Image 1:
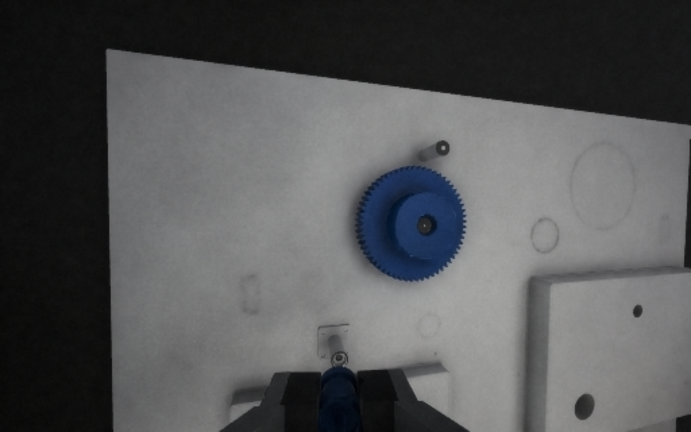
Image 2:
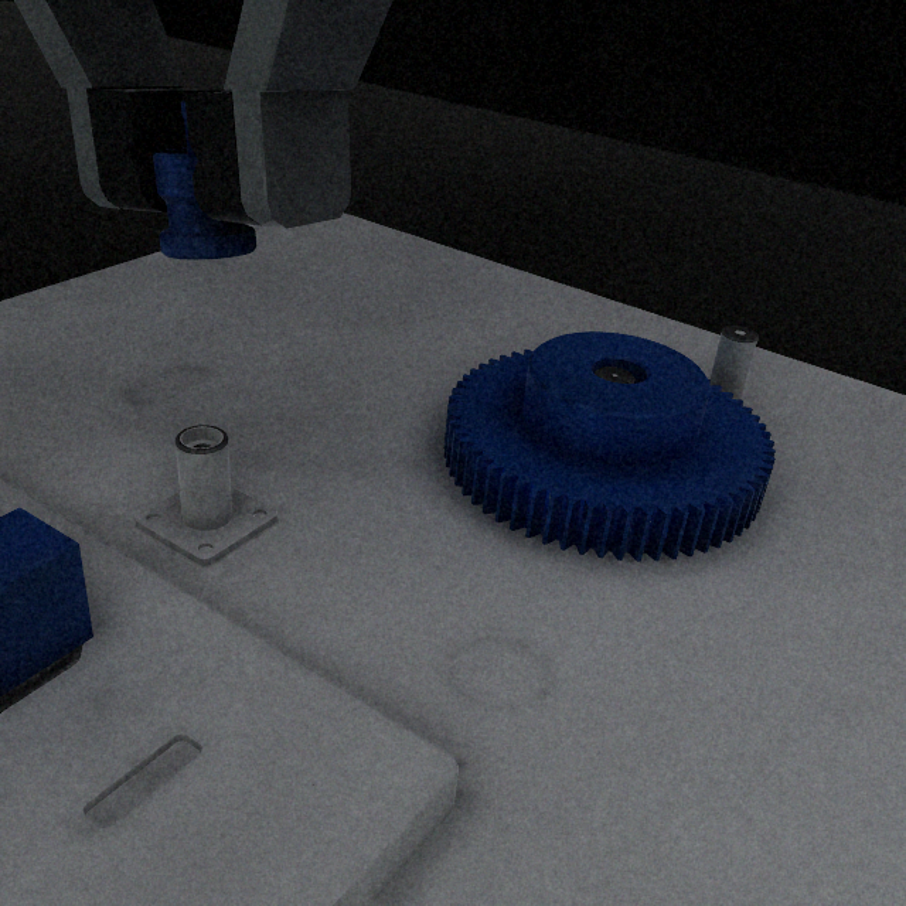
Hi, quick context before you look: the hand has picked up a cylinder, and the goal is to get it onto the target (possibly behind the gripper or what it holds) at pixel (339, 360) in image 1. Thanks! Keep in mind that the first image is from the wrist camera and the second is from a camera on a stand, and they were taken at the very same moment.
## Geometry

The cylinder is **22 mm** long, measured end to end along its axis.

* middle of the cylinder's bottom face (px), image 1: [338, 386]
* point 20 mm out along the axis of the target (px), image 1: [349, 393]
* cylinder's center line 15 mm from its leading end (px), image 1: [338, 421]
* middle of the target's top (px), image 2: [202, 437]
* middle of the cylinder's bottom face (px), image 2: [209, 251]
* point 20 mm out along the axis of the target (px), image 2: [194, 323]
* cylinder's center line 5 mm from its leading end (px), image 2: [206, 219]
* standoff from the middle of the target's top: 27.2 mm
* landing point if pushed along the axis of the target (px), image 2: [218, 404]
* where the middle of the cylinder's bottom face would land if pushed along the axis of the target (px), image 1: [327, 343]

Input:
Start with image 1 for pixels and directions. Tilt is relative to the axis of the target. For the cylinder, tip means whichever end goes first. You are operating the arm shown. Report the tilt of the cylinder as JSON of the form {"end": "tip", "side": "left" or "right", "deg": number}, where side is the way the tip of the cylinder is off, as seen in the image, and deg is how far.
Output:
{"end": "tip", "side": "right", "deg": 8.5}

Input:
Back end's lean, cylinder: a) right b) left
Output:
b

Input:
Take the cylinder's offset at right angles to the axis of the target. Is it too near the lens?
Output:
Yes

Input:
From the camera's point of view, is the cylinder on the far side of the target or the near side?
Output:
The near side

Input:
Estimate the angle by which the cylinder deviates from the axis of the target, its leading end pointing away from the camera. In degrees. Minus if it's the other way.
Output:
7.7

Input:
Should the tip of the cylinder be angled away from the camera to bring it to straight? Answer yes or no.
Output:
no

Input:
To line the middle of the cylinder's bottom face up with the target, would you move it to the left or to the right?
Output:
right

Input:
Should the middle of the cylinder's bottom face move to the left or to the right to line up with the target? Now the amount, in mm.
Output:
right, 3.3 mm

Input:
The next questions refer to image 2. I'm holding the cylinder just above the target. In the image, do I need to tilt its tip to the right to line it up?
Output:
No
